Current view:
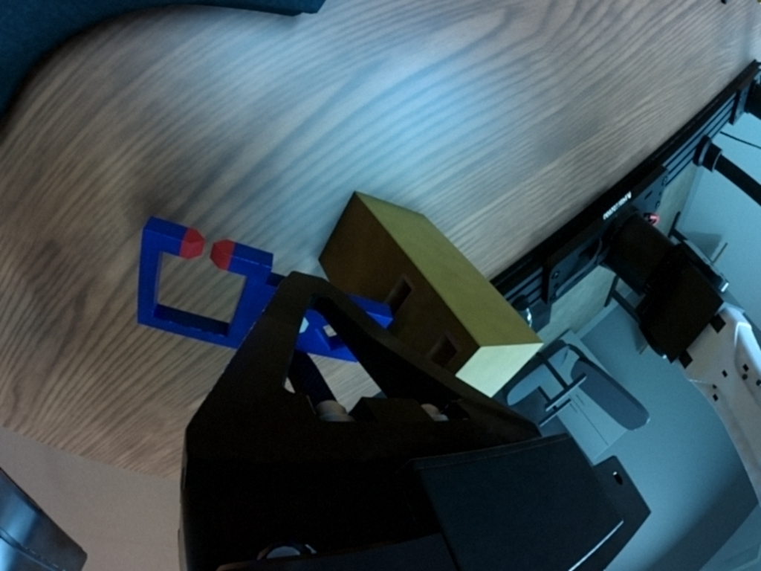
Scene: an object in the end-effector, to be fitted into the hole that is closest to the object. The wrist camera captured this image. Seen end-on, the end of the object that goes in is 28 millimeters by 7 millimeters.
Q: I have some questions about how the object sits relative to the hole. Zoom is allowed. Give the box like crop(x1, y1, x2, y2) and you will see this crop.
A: crop(160, 111, 620, 571)
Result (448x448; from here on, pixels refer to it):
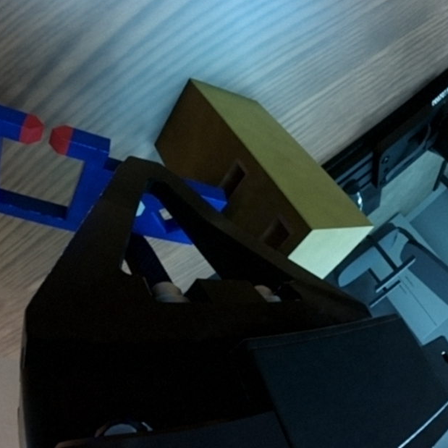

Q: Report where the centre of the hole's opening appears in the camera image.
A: (222, 194)

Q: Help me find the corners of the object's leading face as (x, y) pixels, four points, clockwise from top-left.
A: (223, 189), (227, 203), (192, 245), (190, 232)

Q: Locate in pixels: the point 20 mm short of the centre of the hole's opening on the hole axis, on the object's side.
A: (181, 190)

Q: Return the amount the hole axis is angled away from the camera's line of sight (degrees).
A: 48.4°

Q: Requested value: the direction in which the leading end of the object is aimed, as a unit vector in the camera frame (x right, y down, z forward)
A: [0.85, 0.26, 0.45]

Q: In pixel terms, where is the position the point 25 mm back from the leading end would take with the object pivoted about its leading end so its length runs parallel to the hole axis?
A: (151, 217)

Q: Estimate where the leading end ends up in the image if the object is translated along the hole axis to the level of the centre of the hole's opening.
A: (220, 219)

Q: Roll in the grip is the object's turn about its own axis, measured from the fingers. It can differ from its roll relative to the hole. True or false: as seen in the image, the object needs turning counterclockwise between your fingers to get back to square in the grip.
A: True

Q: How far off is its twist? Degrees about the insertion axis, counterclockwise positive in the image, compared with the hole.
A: -6.0

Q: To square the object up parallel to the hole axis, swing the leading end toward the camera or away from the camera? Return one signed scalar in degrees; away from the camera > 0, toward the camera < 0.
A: 11.5

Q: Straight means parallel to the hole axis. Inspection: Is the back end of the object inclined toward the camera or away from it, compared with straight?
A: The back end is inclined 11.5° away from the camera.

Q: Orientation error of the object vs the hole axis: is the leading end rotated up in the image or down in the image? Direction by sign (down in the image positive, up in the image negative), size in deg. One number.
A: 9.6

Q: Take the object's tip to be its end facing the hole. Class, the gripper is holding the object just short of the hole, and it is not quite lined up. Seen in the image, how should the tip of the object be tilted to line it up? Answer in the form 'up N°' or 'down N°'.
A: up 9.6°
